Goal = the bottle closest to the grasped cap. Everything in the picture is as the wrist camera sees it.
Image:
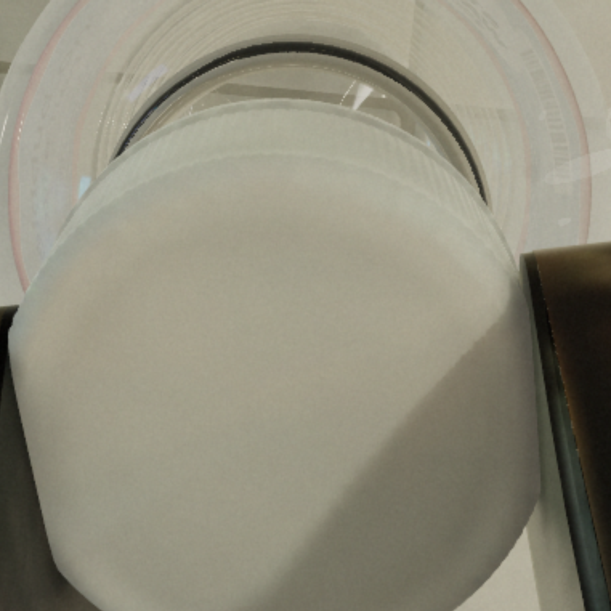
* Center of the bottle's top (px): (293, 251)
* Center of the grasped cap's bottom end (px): (281, 340)
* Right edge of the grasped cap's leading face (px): (524, 341)
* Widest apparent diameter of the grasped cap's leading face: 484 px
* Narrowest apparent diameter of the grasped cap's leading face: 453 px
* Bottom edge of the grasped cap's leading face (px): (283, 554)
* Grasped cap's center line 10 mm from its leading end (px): (276, 413)
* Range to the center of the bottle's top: 8.0 cm
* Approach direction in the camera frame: [0.01, -0.16, 0.99]
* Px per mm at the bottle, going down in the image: 16.2
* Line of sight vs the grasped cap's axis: 19.8°
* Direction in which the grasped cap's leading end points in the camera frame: [0.02, -0.34, 0.94]
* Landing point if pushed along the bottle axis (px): (285, 312)
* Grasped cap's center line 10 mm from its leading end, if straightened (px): (277, 374)

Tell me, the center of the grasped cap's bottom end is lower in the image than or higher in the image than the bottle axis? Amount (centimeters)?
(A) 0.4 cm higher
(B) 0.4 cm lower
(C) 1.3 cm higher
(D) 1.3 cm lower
B

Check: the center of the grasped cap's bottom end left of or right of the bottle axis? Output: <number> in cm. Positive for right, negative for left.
0.0

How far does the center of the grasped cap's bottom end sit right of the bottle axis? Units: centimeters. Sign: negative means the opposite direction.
0.0

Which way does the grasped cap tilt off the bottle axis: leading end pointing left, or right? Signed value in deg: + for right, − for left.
0.4

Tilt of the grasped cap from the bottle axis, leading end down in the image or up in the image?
Up

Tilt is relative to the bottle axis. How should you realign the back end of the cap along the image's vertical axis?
Tilt it up
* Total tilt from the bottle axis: 10.8°
